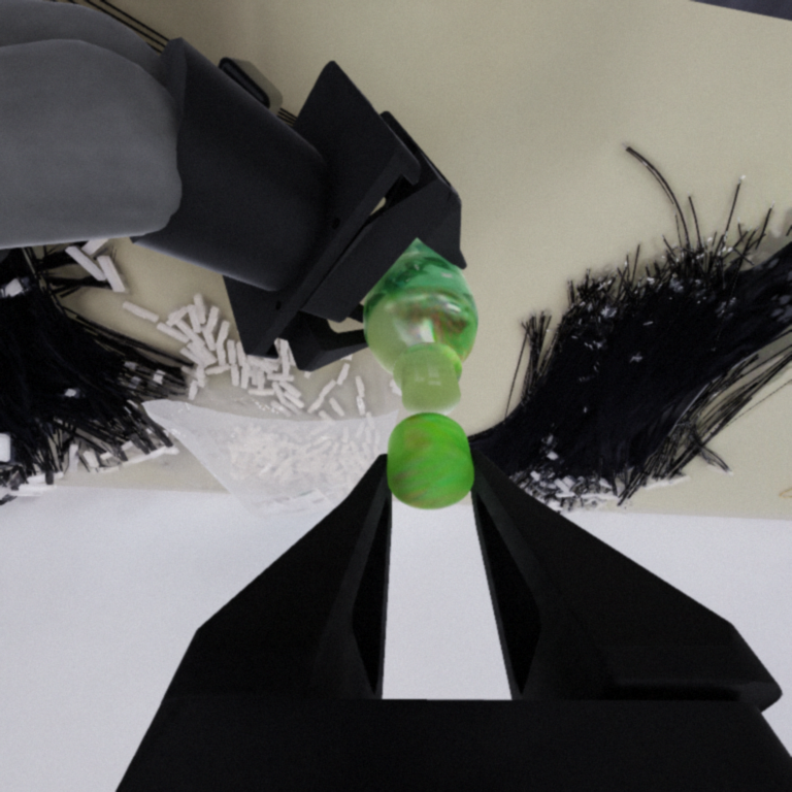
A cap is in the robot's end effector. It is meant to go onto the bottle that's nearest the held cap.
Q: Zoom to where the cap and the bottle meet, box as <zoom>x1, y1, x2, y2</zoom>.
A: <zoom>350, 350, 530, 530</zoom>
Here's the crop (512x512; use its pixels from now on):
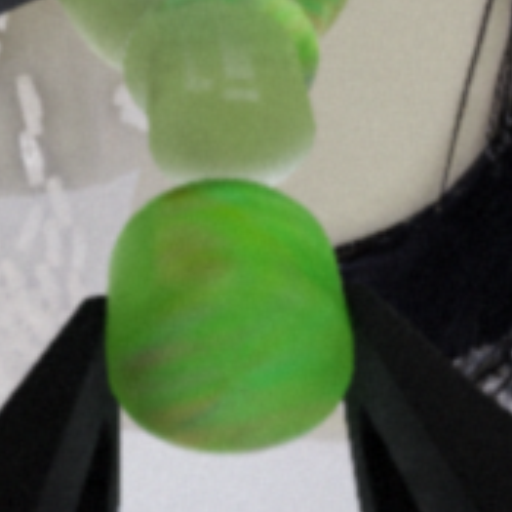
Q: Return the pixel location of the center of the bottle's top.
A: (232, 139)
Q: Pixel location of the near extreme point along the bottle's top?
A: (224, 73)
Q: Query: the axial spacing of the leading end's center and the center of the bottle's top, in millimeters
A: 18.9
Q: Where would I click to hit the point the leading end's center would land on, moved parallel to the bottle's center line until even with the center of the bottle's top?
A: (210, 171)
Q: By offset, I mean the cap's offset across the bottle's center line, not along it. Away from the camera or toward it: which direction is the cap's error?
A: Away from the camera.
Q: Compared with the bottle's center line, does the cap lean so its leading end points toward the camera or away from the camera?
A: Away
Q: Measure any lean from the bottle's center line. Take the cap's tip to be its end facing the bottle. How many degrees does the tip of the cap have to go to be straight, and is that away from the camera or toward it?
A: 12°, toward the camera
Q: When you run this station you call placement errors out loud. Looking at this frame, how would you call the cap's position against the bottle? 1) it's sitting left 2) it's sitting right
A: 1
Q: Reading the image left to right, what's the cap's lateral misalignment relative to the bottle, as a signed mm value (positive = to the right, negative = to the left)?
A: -3.8 mm
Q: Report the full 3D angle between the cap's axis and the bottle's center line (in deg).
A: 12
